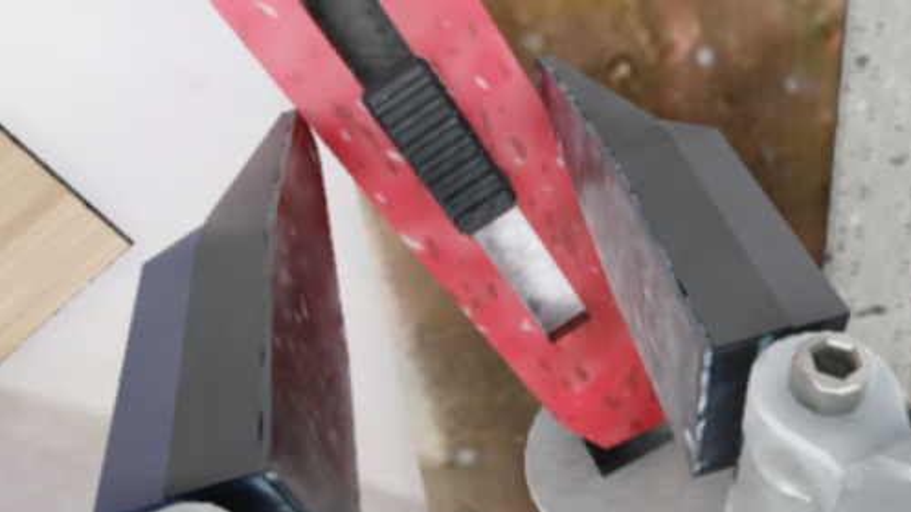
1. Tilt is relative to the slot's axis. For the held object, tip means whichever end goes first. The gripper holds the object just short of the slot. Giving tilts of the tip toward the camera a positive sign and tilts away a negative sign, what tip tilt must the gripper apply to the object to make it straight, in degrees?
-6°

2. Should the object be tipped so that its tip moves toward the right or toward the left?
Its tip should move toward the left.

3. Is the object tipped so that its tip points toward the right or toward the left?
Its tip points toward the right.

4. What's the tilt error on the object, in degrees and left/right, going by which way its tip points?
9° right

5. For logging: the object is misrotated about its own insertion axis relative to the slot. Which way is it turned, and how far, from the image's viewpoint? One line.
clockwise 4 degrees

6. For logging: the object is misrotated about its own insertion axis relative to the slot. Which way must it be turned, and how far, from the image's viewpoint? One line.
counterclockwise 4 degrees

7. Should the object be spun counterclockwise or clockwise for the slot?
Counterclockwise
